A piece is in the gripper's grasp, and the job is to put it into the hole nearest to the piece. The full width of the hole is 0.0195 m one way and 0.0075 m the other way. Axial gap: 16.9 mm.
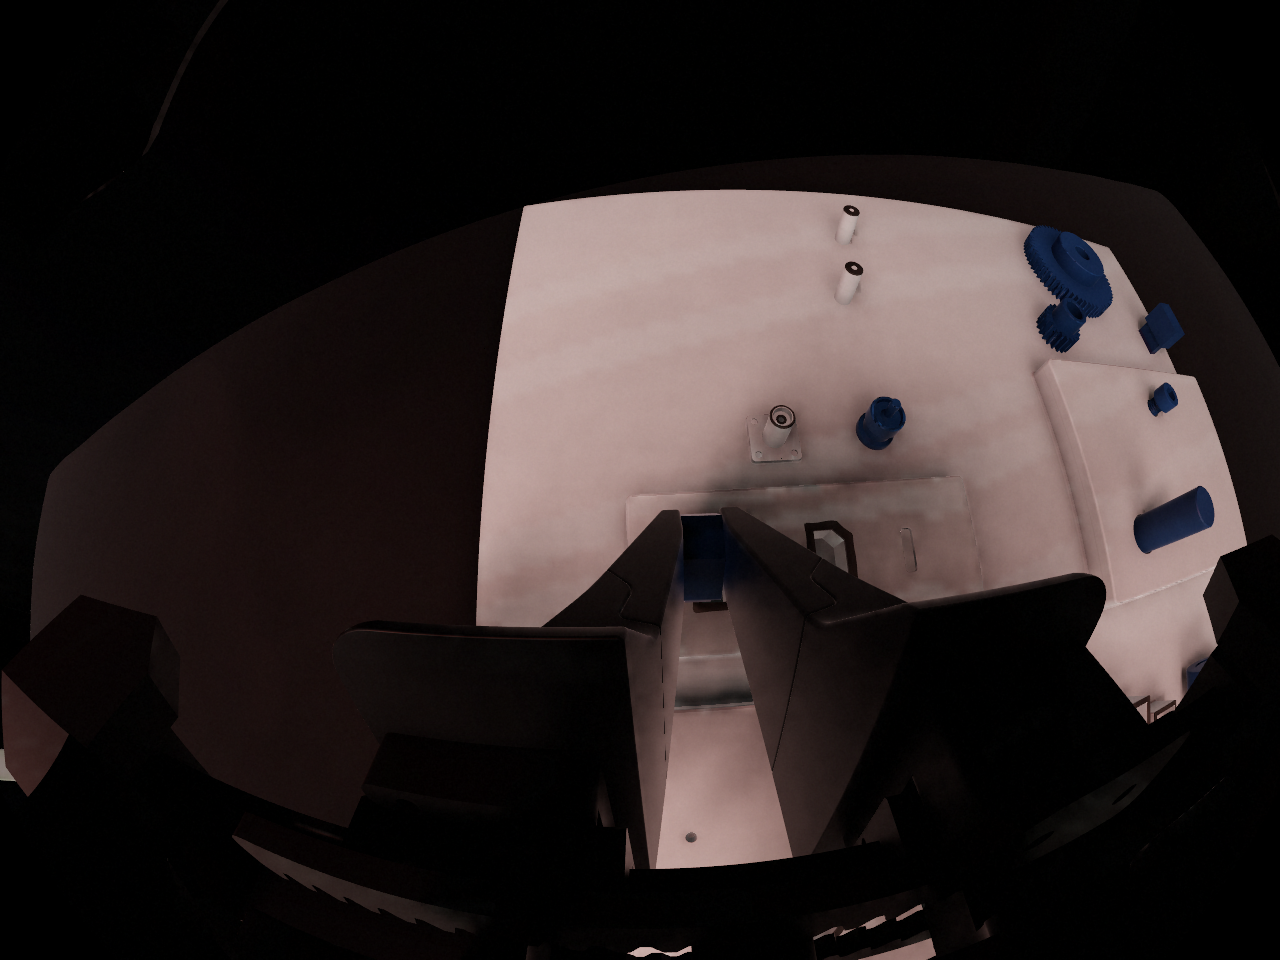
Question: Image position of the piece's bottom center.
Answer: (696, 567)

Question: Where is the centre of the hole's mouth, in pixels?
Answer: (712, 569)

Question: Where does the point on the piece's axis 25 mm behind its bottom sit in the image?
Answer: (702, 538)

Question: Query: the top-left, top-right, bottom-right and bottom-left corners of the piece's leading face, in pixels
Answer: (682, 534), (707, 533), (710, 601), (684, 602)

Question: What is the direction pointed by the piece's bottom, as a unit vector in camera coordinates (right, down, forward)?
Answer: [0.05, 0.42, 0.91]

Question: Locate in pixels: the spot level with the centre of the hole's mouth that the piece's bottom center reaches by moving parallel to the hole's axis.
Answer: (693, 577)

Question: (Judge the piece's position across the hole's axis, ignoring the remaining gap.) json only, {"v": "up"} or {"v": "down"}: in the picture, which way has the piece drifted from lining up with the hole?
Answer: {"v": "down"}

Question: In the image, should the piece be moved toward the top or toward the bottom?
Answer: Top

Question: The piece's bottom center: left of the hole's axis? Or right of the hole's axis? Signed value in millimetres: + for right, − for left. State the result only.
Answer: -5

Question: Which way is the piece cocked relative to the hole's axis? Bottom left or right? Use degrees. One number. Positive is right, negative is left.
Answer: -1

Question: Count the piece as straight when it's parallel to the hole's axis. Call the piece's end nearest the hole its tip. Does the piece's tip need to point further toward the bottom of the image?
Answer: No

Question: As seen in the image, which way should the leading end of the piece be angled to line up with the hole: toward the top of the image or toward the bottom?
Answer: top
